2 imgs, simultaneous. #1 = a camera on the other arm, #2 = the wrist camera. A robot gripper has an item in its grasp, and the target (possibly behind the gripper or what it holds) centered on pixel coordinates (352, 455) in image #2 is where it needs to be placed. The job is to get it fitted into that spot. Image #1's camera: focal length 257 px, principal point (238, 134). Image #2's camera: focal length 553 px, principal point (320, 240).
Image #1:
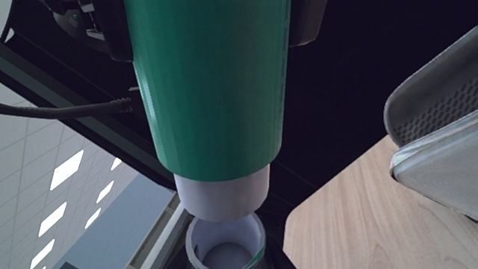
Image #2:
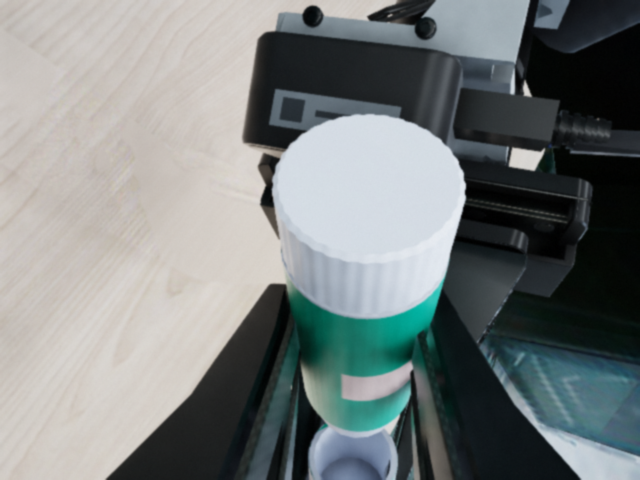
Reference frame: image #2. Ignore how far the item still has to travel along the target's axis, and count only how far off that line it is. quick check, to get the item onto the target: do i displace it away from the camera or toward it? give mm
toward the camera, 3 mm
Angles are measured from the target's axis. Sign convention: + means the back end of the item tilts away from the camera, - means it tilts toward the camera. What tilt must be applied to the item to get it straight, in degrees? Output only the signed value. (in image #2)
+9
